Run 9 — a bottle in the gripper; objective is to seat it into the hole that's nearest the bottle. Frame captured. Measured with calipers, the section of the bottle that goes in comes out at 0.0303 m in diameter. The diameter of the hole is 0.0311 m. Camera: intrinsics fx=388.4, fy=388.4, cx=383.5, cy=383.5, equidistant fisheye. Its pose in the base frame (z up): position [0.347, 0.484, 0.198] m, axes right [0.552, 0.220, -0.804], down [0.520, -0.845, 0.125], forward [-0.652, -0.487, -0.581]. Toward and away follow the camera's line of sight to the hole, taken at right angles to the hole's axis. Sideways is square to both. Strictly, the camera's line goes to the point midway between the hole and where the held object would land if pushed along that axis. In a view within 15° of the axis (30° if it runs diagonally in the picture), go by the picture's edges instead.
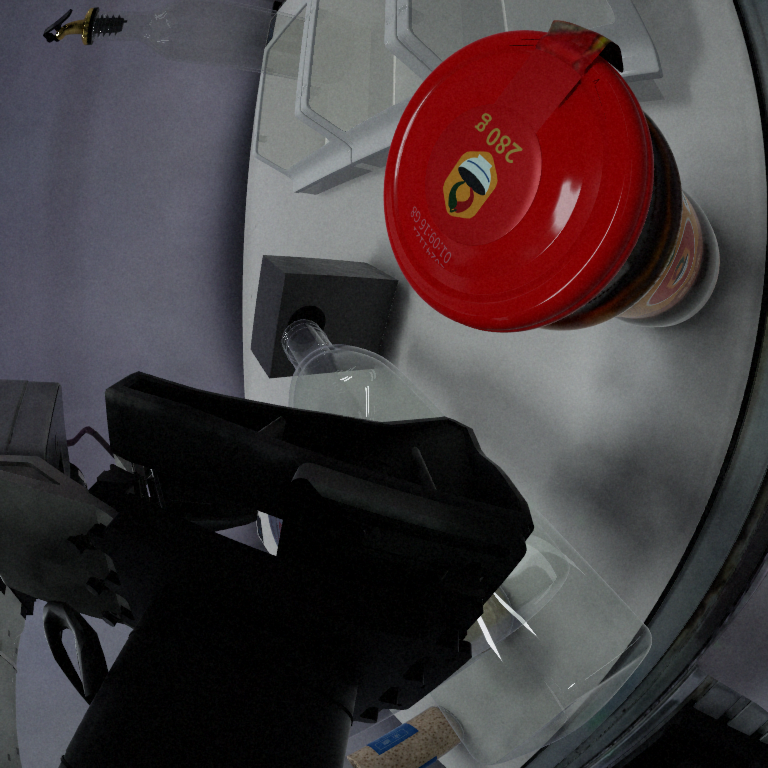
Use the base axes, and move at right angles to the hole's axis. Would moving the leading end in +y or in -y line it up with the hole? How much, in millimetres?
+y, 5 mm

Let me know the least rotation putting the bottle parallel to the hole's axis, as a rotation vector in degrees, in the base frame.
[0, 7, -1]

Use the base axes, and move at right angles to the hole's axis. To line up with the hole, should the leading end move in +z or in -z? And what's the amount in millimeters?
-z, 9 mm

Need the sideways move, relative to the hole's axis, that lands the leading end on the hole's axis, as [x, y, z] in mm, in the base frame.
[0.0, 4.5, -8.6]

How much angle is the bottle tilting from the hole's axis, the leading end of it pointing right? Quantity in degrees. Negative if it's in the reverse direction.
+4

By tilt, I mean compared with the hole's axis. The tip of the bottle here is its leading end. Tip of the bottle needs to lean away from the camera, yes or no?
No

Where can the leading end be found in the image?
(301, 337)

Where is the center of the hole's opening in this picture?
(306, 325)

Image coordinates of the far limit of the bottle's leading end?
(313, 350)

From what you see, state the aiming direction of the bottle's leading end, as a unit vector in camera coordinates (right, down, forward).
[-0.45, -0.51, 0.73]

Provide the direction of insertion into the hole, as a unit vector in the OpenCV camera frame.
[-0.55, -0.52, 0.65]

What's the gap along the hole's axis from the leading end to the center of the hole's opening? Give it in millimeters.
11 mm

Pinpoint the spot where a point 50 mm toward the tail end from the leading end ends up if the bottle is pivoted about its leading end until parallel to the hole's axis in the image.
(333, 372)

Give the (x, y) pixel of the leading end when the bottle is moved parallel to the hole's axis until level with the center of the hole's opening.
(295, 331)
